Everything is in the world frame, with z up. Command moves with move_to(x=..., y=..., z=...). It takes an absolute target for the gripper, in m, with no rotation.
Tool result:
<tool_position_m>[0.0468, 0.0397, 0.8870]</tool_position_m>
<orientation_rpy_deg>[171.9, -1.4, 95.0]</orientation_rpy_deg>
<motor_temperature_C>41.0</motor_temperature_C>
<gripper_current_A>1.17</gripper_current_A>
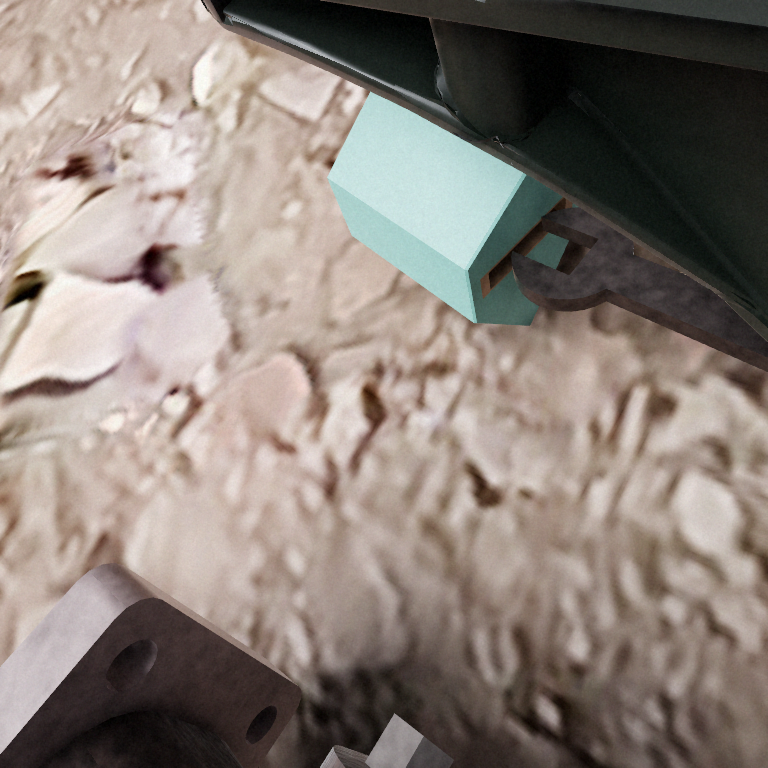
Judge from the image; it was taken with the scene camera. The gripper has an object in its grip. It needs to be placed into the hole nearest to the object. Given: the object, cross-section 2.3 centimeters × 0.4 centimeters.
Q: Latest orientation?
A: [171.9, -1.4, 95.0]

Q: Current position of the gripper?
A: [0.0468, 0.0397, 0.8870]
